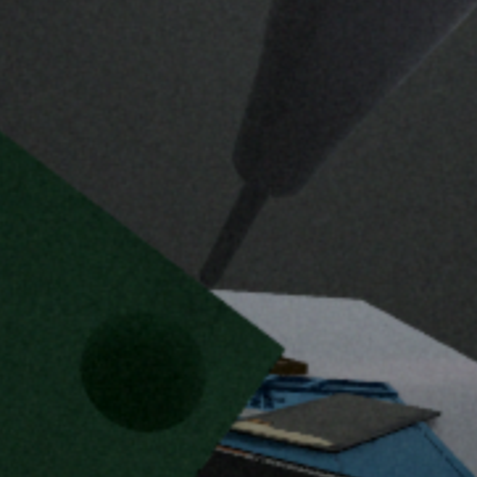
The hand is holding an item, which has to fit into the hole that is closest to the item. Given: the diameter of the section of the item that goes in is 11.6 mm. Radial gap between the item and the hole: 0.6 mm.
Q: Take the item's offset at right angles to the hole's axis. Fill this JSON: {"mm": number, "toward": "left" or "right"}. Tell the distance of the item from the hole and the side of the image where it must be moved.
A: {"mm": 2.9, "toward": "left"}
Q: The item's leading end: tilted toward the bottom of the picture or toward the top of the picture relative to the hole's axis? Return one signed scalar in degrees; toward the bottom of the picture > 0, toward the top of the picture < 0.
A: 4
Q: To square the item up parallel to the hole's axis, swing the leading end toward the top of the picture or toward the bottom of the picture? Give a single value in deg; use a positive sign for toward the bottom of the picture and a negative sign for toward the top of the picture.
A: -4
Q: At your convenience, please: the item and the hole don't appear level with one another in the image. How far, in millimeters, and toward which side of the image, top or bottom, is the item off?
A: Toward the top, 5.0 mm
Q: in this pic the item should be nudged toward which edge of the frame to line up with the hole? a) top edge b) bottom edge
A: b
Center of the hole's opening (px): (144, 370)
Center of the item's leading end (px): (209, 277)
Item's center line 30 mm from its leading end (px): (331, 54)
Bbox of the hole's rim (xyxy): [80, 312, 206, 431]
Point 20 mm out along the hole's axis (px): (200, 283)
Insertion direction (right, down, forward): [-0.34, 0.39, 0.86]
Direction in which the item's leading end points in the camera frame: [-0.32, 0.45, 0.83]
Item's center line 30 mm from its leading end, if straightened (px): (338, 78)
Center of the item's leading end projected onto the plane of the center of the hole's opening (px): (175, 328)
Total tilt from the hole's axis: 4°
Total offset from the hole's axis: 5.8 mm
